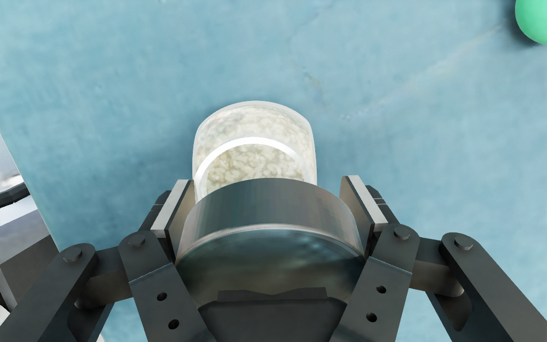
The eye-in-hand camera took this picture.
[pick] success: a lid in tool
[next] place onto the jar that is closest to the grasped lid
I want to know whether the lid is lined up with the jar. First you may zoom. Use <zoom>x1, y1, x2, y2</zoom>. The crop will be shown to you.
<zoom>90, 2, 430, 342</zoom>
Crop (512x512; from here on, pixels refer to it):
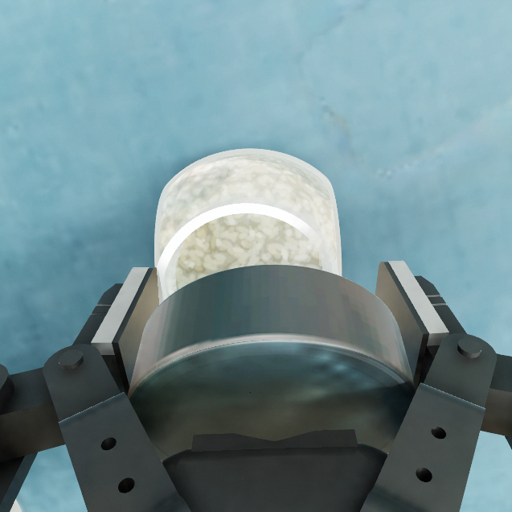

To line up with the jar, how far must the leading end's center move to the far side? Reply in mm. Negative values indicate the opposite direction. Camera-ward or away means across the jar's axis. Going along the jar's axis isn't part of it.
-5.7

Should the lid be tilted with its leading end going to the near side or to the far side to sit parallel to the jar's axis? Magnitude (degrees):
28 degrees to the far side

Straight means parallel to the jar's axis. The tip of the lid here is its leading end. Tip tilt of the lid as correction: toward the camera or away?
As correction, the tip should be tilted 28° away from the camera.
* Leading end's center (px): x=271, y=356
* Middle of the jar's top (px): x=247, y=297
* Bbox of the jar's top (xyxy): [152, 202, 341, 382]
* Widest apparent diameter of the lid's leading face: 258 px
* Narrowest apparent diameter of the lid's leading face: 156 px
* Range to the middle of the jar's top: 14.0 cm
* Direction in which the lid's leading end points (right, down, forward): [-0.02, -0.66, 0.75]
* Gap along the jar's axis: 29.4 mm
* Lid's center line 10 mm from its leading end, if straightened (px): x=272, y=375
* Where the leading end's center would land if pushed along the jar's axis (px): x=270, y=314
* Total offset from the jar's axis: 9.3 mm
